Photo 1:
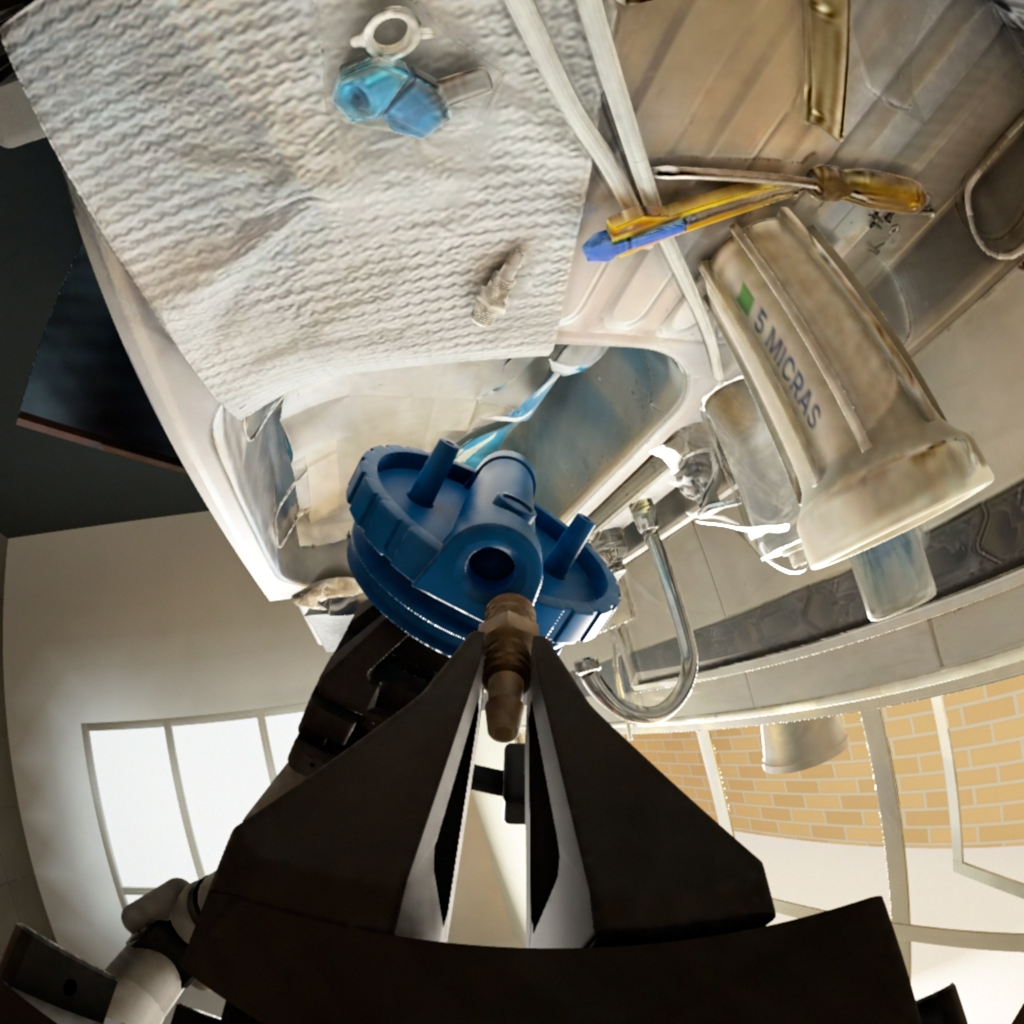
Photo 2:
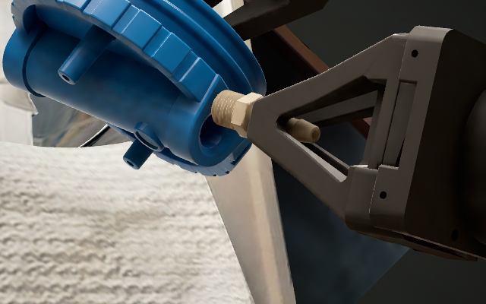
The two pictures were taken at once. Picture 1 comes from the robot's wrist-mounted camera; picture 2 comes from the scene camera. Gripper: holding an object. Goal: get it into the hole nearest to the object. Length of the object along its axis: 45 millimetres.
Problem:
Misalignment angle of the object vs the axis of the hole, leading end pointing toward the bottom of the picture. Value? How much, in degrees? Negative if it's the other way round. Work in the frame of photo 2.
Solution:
3.8

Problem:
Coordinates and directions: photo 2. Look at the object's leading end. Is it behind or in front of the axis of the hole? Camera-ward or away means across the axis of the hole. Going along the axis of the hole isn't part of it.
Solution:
In front

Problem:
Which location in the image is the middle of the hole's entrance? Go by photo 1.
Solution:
(490, 574)

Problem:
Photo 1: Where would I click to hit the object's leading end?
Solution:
(510, 613)

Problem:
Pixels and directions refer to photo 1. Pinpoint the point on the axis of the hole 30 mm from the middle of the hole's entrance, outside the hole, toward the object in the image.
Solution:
(481, 631)

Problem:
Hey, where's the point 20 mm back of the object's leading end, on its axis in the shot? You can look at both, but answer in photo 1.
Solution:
(507, 658)

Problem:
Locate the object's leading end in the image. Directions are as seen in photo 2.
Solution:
(222, 107)

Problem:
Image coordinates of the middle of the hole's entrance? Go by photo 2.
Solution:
(216, 131)

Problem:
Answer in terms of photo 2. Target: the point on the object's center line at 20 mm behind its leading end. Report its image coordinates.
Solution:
(263, 119)

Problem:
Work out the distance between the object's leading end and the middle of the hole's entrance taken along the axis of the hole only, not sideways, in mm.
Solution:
3.6

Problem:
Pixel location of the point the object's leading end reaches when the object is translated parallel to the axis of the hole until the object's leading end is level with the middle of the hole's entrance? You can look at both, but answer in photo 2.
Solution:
(215, 104)

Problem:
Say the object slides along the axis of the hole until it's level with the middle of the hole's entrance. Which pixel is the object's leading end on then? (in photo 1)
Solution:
(510, 607)
